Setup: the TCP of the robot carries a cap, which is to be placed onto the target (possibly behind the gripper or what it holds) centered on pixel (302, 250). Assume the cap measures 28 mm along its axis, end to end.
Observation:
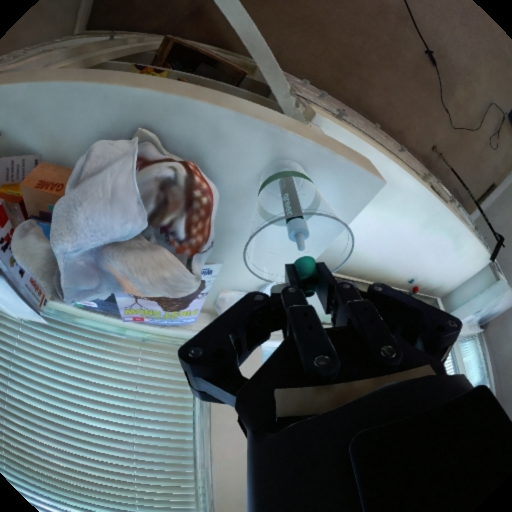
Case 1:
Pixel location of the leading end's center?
(304, 263)
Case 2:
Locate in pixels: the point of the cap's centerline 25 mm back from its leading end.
(307, 290)
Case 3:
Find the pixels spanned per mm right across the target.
1.3
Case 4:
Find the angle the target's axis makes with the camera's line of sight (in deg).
53°
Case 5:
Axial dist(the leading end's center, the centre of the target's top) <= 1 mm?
No
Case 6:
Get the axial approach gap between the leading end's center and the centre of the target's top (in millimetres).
13 mm
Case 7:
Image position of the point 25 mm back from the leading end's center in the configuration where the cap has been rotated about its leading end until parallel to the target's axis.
(309, 292)
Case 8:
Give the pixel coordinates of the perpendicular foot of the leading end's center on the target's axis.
(304, 263)
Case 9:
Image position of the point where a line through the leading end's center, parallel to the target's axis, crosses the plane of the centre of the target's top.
(301, 249)
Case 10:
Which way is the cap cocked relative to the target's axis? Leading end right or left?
Right
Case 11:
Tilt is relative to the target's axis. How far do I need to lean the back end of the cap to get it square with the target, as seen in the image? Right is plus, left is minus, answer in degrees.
3°
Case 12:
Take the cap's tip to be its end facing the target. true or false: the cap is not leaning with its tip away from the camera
false
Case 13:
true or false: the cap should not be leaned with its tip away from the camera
true
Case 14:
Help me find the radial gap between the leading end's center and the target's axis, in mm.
1 mm
